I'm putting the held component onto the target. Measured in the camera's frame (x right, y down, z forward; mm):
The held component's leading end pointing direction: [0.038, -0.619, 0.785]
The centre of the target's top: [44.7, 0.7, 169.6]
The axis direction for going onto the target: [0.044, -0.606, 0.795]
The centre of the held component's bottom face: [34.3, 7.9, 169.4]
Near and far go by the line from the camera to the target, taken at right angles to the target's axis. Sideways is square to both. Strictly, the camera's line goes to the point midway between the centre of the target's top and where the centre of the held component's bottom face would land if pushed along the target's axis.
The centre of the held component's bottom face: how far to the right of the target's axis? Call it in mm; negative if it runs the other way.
-11
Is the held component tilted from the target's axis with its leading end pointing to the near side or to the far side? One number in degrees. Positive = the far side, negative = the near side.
-1
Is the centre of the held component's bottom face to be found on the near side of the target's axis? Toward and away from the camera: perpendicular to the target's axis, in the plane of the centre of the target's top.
no
